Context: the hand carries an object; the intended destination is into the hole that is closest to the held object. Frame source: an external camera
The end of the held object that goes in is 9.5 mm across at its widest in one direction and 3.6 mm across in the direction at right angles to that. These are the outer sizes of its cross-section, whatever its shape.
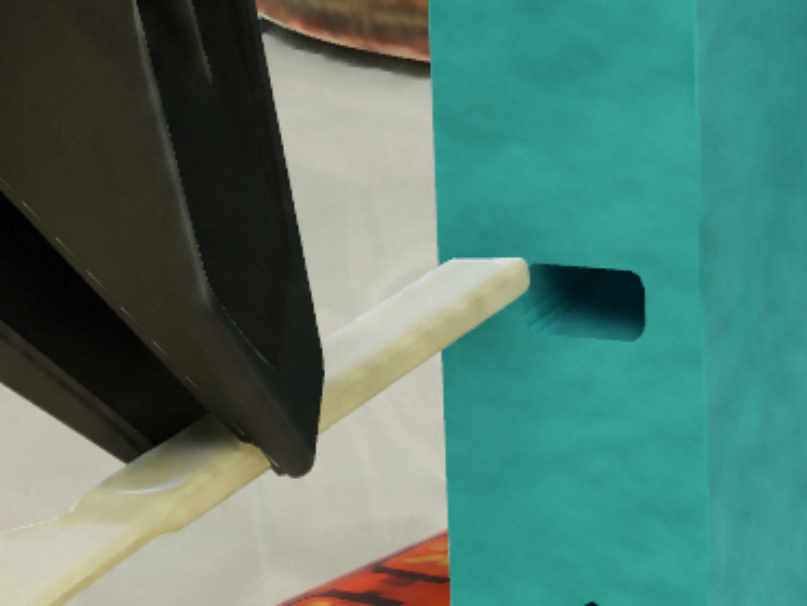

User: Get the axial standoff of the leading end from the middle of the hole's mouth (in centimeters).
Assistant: 1.0

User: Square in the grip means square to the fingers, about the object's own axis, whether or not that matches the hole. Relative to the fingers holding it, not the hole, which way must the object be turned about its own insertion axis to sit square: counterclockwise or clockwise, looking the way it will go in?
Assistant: Counterclockwise

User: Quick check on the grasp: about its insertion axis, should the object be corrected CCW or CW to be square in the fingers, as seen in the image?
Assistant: CCW

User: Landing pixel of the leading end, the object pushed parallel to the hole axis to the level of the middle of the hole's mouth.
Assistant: [529, 247]

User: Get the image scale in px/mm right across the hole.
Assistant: 9.2

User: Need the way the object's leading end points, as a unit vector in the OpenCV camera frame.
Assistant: [0.33, -0.24, 0.91]

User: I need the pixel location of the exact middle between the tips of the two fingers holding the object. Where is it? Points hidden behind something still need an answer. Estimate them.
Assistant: [251, 430]

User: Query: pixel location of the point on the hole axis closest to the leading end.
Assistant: [548, 327]

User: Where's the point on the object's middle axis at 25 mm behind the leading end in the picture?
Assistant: [393, 338]

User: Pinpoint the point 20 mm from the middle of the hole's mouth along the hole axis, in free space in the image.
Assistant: [507, 356]

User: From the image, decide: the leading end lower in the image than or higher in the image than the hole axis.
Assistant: Higher

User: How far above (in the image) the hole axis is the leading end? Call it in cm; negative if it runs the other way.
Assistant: +0.5

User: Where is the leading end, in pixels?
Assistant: [493, 271]

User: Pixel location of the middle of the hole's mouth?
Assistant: [583, 302]

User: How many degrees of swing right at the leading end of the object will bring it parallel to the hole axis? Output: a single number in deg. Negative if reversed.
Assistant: 0

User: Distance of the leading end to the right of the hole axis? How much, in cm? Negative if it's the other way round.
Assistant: -0.6

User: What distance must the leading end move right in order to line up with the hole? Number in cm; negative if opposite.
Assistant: +0.6

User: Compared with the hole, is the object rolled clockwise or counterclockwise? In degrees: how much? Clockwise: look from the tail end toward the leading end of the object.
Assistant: 5° counterclockwise

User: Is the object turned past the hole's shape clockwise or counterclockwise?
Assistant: counterclockwise
